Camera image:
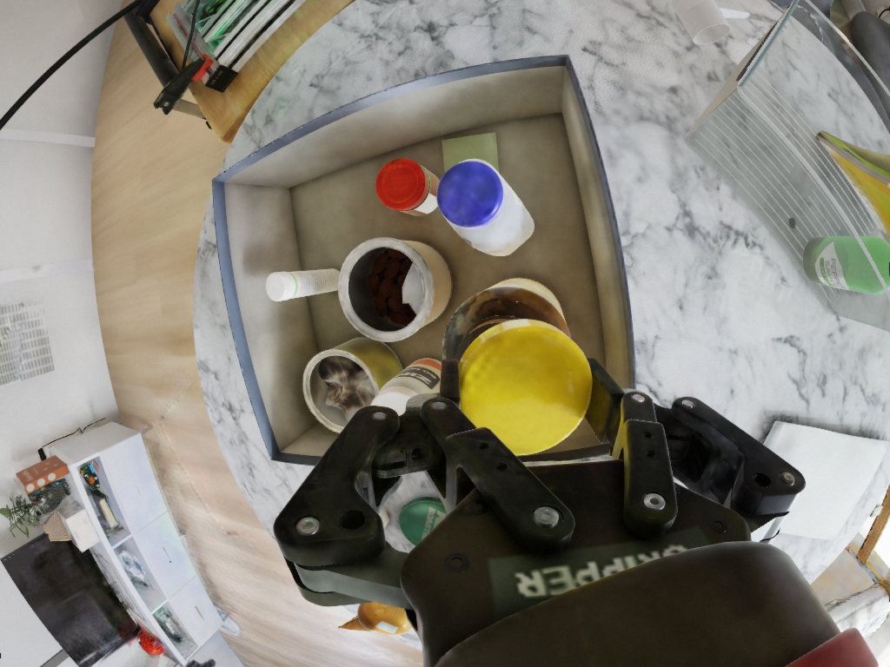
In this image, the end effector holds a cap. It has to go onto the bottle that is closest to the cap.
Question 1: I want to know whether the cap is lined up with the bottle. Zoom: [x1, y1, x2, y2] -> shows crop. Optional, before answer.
[420, 250, 650, 480]
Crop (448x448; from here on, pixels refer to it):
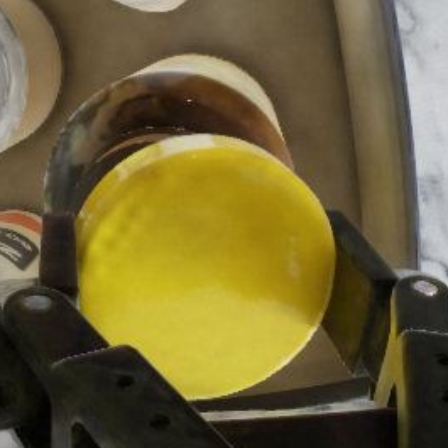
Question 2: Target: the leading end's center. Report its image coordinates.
(195, 259)
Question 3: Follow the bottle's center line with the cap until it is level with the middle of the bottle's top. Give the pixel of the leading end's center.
(204, 218)
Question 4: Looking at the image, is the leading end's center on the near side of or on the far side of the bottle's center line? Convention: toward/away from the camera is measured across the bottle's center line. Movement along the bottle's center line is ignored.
near side
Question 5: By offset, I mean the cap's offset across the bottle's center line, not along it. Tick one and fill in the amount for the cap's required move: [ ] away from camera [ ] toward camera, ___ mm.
Away from camera, 8.2 mm
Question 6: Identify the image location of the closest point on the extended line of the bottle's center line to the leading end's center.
(137, 276)
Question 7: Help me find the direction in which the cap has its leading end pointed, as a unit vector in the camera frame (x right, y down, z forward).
[0.02, -0.24, 0.97]
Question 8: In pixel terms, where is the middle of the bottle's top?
(155, 233)
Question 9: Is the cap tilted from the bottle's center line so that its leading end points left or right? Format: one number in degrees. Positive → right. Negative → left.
-14
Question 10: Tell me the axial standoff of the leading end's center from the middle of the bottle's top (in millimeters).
34.7 mm
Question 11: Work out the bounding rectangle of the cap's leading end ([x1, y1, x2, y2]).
[67, 134, 316, 369]
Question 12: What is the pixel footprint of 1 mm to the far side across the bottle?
3.5
